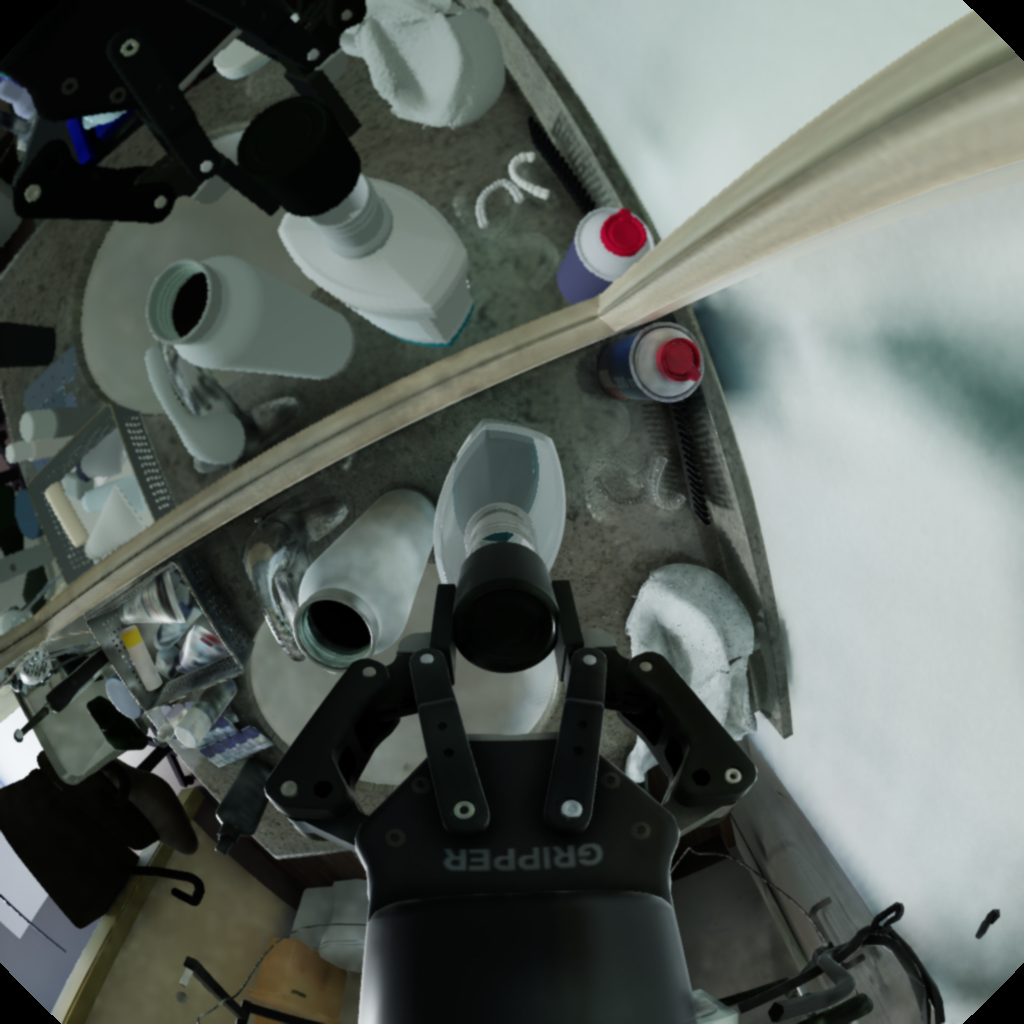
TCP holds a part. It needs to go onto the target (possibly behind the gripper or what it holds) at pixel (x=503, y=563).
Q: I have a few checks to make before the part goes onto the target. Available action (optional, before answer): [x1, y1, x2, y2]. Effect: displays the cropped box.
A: [420, 520, 590, 690]
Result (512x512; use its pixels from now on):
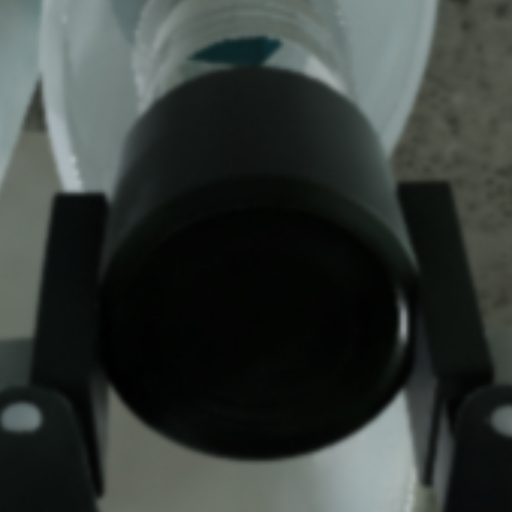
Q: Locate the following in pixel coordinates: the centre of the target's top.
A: [250, 130]
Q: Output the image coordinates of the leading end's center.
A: [251, 194]
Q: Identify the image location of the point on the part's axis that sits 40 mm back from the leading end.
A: [261, 331]
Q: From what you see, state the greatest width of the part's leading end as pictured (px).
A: 280 px
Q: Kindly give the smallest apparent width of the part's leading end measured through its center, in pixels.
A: 249 px
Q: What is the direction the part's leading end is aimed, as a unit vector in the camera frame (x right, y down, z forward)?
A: [-0.05, -0.28, 0.96]
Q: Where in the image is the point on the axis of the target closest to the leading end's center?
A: [255, 178]
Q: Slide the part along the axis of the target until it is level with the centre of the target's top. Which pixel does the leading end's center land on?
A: [247, 144]
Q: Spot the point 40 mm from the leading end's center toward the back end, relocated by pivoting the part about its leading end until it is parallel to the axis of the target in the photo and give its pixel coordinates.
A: [261, 319]
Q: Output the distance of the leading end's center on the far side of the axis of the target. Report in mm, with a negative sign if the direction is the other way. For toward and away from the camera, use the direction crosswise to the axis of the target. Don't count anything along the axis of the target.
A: 2
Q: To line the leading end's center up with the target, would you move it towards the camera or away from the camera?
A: towards
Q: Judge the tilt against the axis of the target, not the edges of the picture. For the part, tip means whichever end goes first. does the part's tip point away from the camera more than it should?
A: no
